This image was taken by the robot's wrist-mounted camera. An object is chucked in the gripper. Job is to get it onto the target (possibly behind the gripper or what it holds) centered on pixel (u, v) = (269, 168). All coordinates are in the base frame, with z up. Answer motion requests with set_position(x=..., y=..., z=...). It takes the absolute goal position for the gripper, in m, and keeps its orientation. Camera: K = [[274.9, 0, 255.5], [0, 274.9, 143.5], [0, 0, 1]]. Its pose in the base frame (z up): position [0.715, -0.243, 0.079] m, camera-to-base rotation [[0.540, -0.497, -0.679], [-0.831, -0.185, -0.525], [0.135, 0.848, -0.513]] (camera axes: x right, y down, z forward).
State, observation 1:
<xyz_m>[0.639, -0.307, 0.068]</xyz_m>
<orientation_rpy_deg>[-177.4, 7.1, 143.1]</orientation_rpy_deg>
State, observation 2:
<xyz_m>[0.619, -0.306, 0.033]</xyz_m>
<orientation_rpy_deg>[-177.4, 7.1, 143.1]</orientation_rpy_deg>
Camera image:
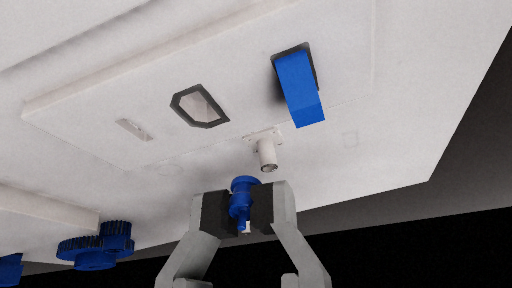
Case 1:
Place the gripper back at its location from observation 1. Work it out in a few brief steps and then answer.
Now at [0.619, -0.306, 0.033]
Move by [0.020, -0.001, 0.035]
x: 0.619 + 0.020 = 0.639
y: -0.306 - 0.001 = -0.307
z: 0.033 + 0.035 = 0.068
Answer: set_position(x=0.639, y=-0.307, z=0.068)
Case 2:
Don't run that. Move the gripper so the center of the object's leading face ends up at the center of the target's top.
set_position(x=0.625, y=-0.316, z=0.026)
